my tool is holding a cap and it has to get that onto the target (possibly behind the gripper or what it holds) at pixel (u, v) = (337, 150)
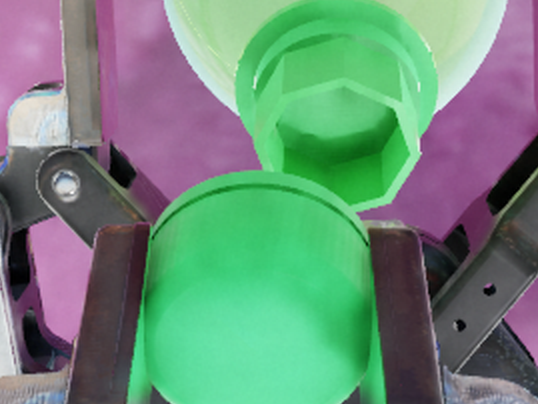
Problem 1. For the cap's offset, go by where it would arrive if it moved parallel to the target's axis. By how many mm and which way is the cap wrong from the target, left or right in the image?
10.1 mm left

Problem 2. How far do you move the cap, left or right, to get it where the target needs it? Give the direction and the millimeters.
10.1 mm right

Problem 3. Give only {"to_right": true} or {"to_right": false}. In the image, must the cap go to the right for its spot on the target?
{"to_right": true}
